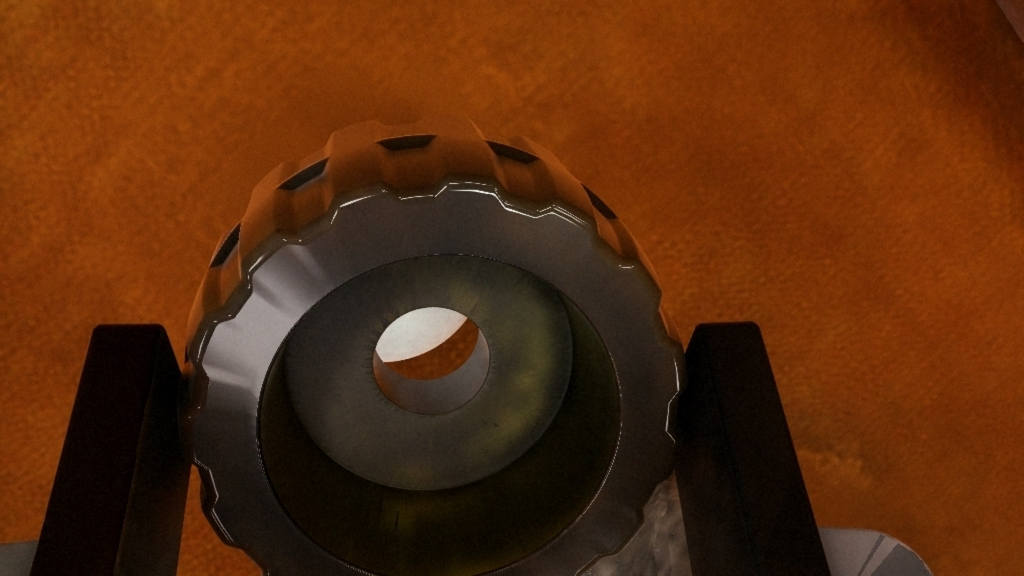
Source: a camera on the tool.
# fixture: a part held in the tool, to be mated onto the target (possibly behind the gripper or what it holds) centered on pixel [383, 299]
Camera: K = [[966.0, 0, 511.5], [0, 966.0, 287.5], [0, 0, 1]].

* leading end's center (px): (425, 328)
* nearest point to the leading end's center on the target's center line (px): (385, 350)

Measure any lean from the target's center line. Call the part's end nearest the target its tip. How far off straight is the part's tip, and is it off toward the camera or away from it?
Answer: 5°, away from the camera

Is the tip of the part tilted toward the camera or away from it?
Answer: away
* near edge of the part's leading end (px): (409, 112)

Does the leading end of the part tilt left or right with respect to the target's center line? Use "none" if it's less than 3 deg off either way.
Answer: none

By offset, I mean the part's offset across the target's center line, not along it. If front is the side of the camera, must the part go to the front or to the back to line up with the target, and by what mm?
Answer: To the back, 2.9 mm.

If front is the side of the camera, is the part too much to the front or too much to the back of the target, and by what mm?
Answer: Too much to the front, 2.9 mm.
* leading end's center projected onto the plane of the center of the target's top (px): (419, 279)
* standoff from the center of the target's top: 18.0 mm
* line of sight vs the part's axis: 21 deg
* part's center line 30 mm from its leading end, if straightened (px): (439, 442)
